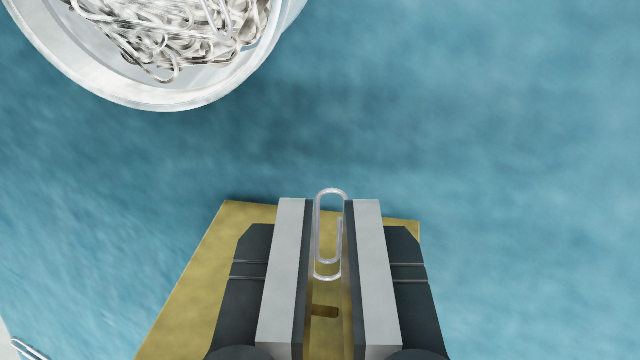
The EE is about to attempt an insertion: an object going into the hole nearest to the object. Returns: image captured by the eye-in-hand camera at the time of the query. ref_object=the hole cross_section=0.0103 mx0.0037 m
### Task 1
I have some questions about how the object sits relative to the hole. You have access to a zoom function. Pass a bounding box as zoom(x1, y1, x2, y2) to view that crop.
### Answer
zoom(220, 130, 450, 360)
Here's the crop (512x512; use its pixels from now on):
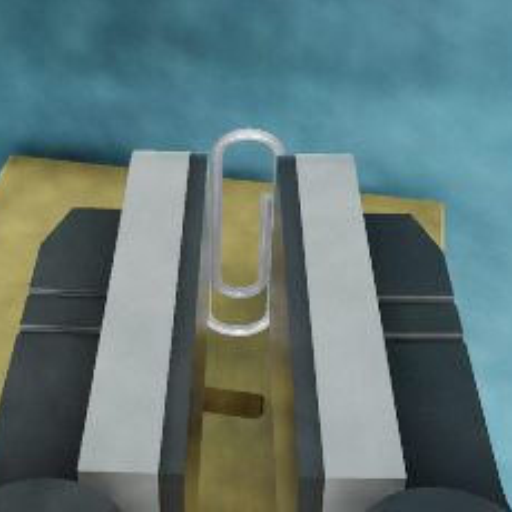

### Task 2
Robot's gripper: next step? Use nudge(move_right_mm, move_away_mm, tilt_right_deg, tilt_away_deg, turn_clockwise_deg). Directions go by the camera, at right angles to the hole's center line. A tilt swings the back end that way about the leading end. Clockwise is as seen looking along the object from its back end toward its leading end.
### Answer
nudge(-1.9, 1.6, 0, 10, 9)
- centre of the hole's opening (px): (218, 401)
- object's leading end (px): (238, 333)
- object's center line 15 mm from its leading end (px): (240, 237)
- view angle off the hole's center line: 43.2 deg
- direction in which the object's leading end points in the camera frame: [-0.01, 0.74, 0.67]
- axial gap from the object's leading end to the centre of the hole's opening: 11.7 mm
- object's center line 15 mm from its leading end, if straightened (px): (241, 219)
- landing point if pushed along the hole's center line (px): (235, 412)
